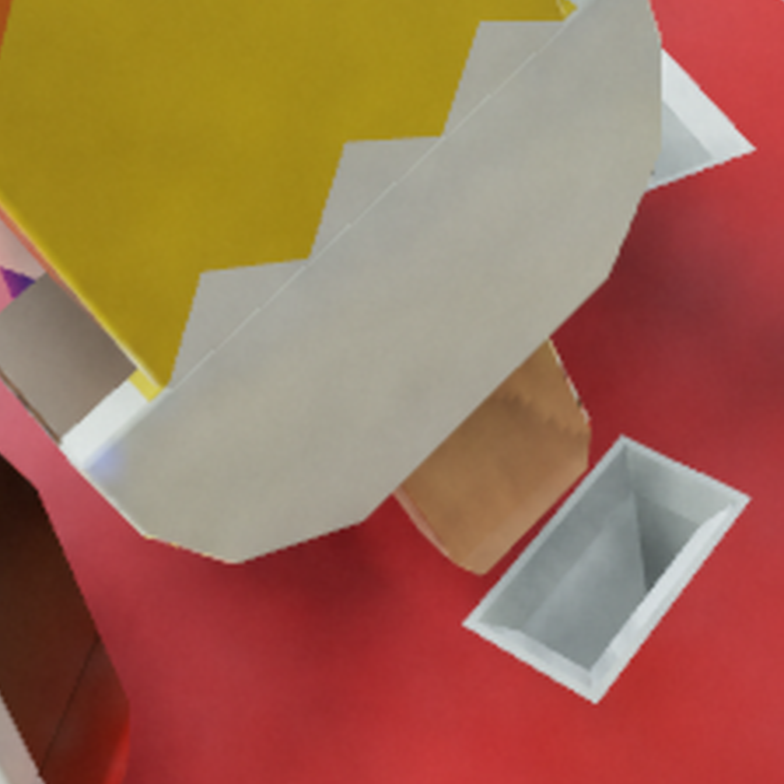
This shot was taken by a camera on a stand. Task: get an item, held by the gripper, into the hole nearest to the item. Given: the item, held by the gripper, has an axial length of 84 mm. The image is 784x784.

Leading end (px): [528, 513]
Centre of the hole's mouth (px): [610, 559]
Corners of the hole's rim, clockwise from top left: [627, 457], [722, 503], [590, 675], [492, 618]
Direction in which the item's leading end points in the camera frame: [0.28, 0.63, 0.72]
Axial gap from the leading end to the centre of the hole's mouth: 5 mm
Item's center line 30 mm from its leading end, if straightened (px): [435, 0]
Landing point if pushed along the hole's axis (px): [540, 584]
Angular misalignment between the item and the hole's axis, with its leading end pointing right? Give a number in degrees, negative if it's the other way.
10
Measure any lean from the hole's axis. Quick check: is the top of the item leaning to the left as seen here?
Yes.
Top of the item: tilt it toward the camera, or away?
Away
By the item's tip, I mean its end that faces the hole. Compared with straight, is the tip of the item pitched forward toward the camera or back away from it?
The tip is pitched back away from the camera.
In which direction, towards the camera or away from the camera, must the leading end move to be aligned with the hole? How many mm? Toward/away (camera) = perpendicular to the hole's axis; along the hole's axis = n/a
Away, 1 mm
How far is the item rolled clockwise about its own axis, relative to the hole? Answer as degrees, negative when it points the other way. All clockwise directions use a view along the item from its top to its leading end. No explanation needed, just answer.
12
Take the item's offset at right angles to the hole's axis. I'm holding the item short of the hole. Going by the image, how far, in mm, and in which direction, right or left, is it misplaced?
4 mm, left
